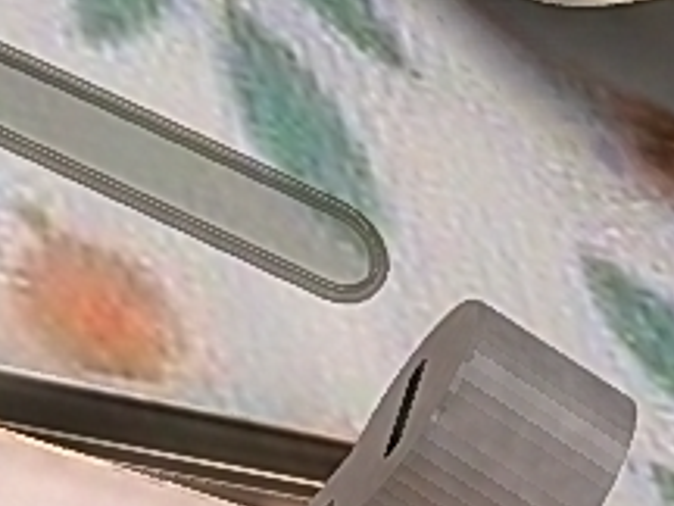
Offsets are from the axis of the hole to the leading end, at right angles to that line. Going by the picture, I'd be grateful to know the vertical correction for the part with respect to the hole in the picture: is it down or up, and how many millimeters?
Down, 8 mm

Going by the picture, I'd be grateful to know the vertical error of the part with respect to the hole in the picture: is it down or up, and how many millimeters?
Up, 8 mm

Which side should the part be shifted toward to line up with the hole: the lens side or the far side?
the lens side

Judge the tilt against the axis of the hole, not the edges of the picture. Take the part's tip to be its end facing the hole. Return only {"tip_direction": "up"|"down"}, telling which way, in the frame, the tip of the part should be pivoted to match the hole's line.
{"tip_direction": "down"}

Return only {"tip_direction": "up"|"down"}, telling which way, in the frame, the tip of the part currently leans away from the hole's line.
{"tip_direction": "up"}
